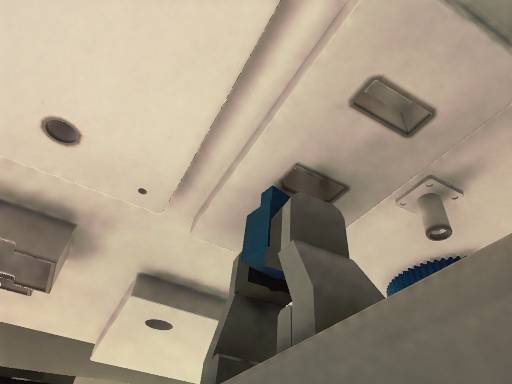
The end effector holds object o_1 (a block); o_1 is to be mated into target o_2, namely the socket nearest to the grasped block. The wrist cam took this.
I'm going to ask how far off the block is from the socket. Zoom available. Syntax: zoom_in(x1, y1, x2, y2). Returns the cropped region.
zoom_in(170, 110, 360, 300)
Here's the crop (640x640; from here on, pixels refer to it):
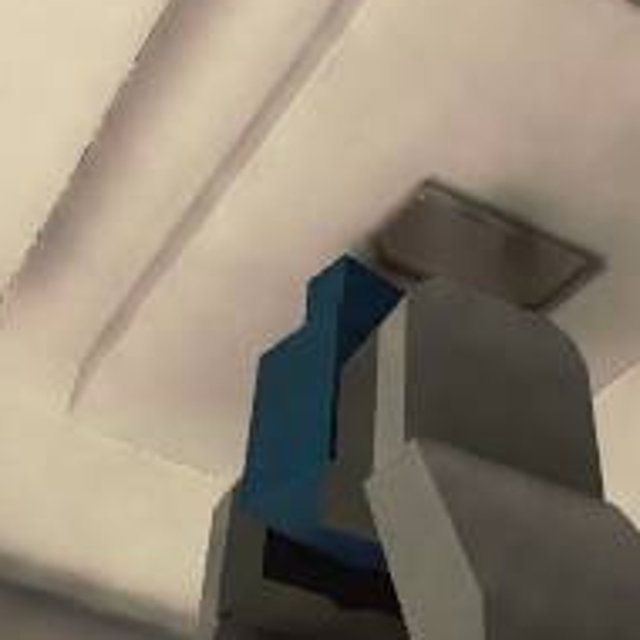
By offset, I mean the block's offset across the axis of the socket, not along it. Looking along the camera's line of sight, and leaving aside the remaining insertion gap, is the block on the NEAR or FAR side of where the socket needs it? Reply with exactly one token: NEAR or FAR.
FAR
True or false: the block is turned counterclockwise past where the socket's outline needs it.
False
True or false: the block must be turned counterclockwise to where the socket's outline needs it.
True
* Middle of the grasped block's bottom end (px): [380, 310]
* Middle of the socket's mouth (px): [479, 259]
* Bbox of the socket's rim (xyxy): [381, 191, 590, 314]
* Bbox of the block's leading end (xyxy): [308, 253, 458, 354]
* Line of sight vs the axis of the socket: 47 degrees
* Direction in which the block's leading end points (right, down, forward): [0.09, -0.74, 0.67]
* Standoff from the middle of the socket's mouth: 4 mm
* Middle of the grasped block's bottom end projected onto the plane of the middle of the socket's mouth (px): [381, 284]
